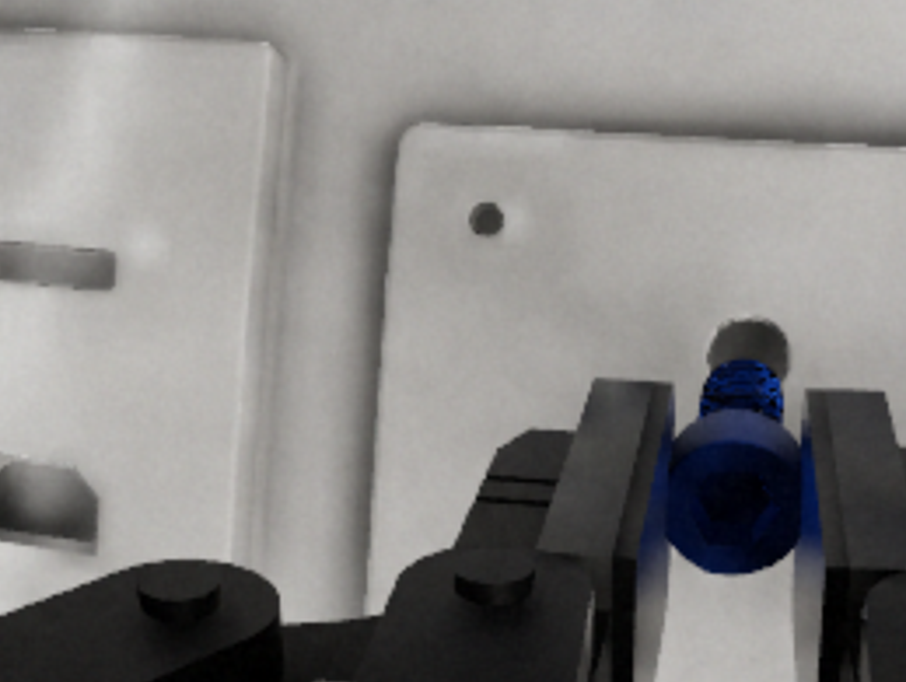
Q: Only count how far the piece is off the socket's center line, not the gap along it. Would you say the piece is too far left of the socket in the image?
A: Yes
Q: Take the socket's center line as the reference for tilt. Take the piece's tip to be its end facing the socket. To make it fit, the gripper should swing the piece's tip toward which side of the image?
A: Left
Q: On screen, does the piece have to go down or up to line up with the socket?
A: Up
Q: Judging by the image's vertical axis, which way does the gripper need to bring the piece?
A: Up
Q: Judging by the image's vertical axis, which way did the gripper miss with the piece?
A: Down
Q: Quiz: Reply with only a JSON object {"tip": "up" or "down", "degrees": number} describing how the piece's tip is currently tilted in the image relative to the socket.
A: {"tip": "up", "degrees": 20}
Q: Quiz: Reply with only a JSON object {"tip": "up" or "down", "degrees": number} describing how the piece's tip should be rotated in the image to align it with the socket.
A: {"tip": "down", "degrees": 20}
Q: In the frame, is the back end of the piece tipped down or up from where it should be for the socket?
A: down
